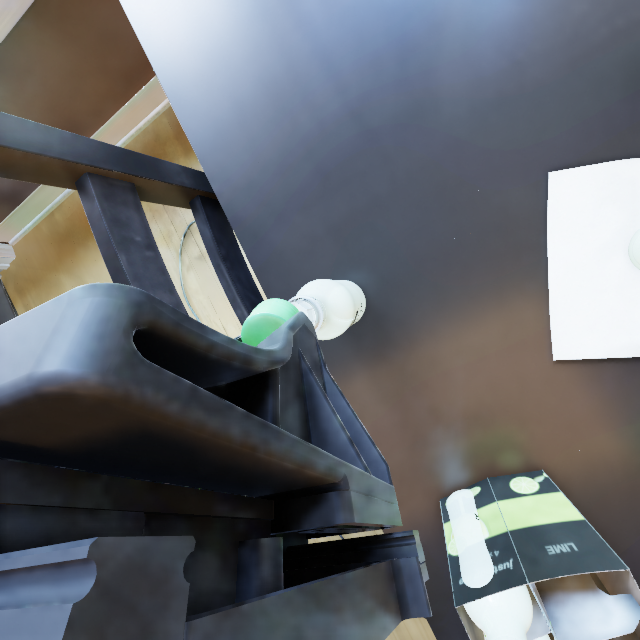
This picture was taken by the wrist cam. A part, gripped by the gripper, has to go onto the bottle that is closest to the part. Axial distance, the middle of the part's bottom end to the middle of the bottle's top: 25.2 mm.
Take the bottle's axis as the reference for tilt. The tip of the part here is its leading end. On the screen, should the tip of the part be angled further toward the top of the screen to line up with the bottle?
No

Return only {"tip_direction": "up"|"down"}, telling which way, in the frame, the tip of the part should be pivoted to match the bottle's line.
{"tip_direction": "down"}

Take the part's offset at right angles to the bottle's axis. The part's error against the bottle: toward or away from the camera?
Toward

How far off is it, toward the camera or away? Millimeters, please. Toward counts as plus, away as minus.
+2 mm

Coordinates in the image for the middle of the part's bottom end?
(277, 323)

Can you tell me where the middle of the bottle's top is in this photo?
(292, 319)

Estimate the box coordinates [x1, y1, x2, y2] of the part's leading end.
[252, 298, 304, 346]

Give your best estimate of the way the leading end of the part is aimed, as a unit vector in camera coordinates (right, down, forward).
[0.13, -0.40, 0.91]

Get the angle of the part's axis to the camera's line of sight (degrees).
29 deg

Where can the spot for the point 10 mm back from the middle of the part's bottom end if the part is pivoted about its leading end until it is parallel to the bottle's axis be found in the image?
(269, 326)

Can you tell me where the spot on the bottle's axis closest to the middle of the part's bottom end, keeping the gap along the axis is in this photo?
(274, 325)

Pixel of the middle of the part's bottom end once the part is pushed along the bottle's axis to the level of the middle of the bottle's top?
(295, 317)

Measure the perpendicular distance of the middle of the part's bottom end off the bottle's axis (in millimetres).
2 mm

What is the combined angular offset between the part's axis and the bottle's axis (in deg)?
18 deg
